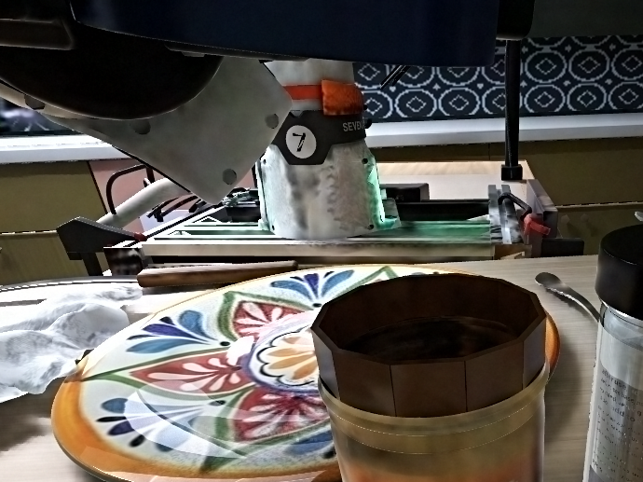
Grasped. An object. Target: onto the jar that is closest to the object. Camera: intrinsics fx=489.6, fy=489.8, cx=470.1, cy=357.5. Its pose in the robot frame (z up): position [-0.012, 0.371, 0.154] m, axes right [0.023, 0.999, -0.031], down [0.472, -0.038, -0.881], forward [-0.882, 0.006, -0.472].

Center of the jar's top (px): (429, 309)
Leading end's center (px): (307, 41)
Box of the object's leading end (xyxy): [75, 17, 493, 68]
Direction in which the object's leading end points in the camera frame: [-0.10, 0.82, 0.56]
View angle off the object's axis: 87°
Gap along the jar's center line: 43 mm
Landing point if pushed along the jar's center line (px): (353, 332)

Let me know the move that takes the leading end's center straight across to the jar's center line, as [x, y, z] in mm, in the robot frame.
[-9.0, 12.9, 0.0]

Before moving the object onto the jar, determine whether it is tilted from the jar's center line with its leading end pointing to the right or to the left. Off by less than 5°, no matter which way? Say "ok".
Left

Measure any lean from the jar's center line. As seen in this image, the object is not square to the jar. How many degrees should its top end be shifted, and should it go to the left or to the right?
6 degrees, to the left

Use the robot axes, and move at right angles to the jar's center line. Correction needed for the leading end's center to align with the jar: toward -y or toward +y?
+y

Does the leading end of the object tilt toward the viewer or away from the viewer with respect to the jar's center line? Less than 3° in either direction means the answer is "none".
Away

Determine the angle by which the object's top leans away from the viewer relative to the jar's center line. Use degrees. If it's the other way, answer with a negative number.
-8

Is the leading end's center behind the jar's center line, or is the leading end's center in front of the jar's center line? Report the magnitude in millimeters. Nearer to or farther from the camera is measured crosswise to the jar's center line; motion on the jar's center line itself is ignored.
7 mm in front

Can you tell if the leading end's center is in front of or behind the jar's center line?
In front

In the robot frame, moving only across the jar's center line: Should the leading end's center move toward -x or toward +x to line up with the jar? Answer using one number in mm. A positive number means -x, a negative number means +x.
9

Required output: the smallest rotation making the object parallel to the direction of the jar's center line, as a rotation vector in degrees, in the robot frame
[8, -6, 0]
